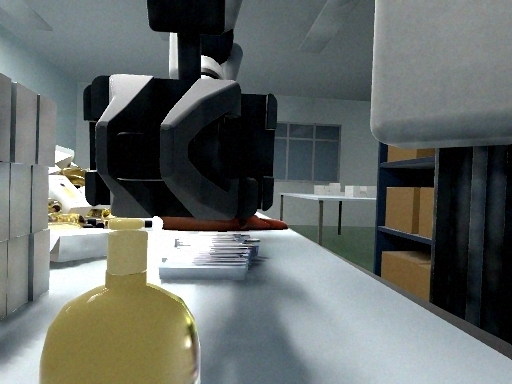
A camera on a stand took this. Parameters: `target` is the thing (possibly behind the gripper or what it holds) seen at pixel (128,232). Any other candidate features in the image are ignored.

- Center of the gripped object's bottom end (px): [142, 179]
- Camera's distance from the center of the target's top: 11.1 cm
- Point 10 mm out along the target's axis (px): [129, 199]
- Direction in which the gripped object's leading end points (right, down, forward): [-0.04, 1.00, 0.09]
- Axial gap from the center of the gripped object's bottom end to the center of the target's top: 16 mm
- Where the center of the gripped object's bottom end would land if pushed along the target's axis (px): [140, 231]
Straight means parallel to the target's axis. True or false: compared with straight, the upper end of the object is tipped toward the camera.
True
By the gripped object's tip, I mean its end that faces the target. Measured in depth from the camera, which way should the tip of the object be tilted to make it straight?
Toward the camera
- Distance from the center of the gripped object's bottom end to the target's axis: 4 mm
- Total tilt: 4.4 degrees
